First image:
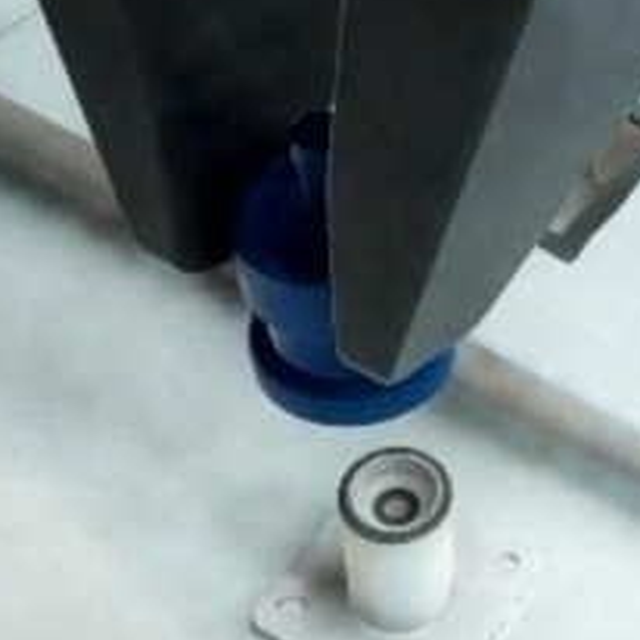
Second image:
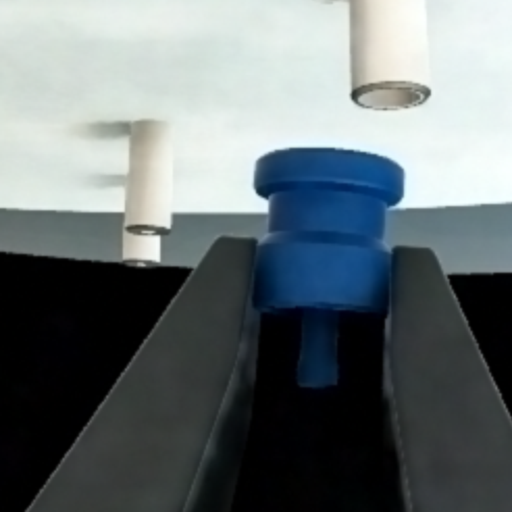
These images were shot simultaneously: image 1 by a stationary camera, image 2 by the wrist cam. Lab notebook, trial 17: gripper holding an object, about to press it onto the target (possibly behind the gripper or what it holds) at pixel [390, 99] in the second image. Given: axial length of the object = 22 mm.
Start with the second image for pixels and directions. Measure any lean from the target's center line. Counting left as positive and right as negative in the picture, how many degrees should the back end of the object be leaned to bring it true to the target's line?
-4°
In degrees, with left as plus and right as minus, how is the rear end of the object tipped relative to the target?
+4°
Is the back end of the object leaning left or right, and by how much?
Left, 4°
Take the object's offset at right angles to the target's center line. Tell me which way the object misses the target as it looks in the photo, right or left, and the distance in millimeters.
Left, 6 millimeters
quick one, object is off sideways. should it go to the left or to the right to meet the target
to the right
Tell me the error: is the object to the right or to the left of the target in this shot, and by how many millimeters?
To the left, 6 millimeters
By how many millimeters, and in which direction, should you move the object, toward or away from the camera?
4 mm away from the camera
